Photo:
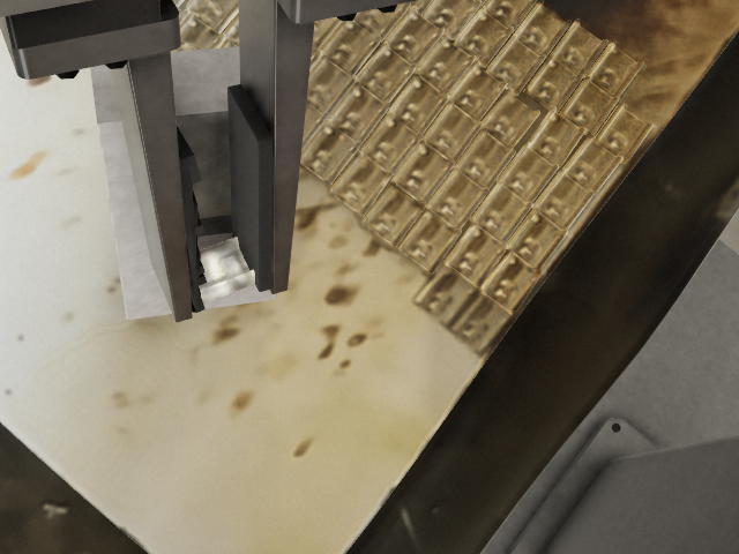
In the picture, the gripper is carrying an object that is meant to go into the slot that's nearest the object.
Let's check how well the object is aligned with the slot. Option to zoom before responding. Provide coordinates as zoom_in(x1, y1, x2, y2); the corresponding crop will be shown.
zoom_in(130, 170, 280, 320)
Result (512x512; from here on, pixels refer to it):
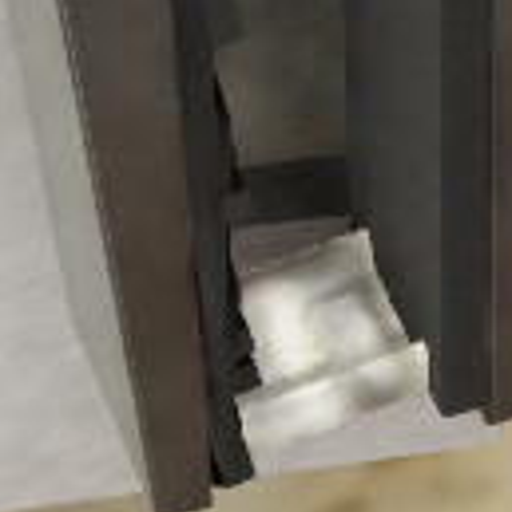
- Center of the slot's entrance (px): (254, 196)
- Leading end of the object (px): (272, 279)
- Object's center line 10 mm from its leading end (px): (320, 379)
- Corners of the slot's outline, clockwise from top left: (126, 180), (377, 150), (378, 211), (132, 241)
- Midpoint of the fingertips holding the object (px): (303, 354)
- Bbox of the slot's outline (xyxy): [126, 150, 378, 241]
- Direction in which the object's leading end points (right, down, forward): [-0.41, -0.70, 0.58]
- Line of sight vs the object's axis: 49 degrees
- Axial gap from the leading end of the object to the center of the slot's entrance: 8.0 mm
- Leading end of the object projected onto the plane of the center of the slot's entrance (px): (255, 196)
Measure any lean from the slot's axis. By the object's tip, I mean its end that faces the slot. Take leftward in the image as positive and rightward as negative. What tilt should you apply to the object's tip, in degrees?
-10°
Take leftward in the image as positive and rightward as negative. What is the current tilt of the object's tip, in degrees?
10°
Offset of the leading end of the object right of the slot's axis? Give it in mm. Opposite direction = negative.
0.1
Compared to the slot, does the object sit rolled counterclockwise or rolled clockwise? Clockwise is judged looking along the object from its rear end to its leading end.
Counterclockwise
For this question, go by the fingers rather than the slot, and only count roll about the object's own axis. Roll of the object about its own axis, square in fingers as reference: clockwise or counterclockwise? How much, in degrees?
Counterclockwise, 8 degrees
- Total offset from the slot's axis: 0.1 mm
